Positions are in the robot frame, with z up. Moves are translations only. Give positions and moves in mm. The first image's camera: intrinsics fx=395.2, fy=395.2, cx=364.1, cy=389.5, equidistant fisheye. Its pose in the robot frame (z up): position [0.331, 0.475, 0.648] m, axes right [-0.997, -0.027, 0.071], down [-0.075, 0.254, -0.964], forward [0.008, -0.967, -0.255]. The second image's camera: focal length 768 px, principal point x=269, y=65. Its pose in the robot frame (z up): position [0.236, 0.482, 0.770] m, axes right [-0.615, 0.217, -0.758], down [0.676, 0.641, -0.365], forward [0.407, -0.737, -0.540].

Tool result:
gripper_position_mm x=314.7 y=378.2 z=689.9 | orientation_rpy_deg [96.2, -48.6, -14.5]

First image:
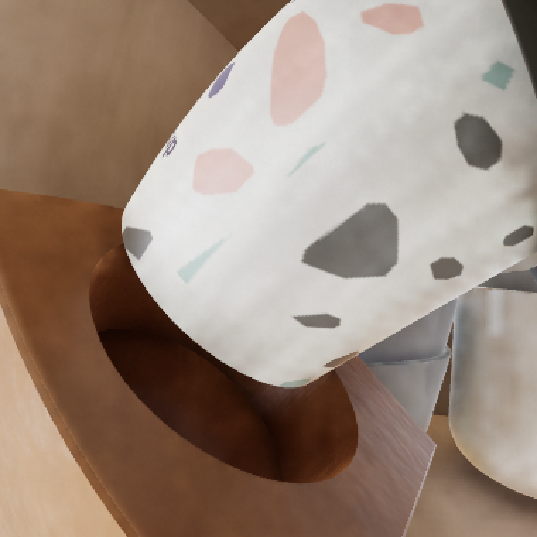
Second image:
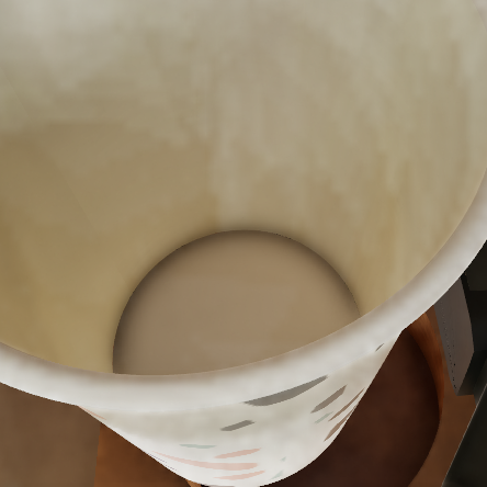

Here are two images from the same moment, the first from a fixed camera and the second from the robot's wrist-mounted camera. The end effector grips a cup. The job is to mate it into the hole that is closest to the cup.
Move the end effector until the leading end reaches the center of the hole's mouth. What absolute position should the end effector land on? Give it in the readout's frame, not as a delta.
x=309.7 y=384.0 z=676.6
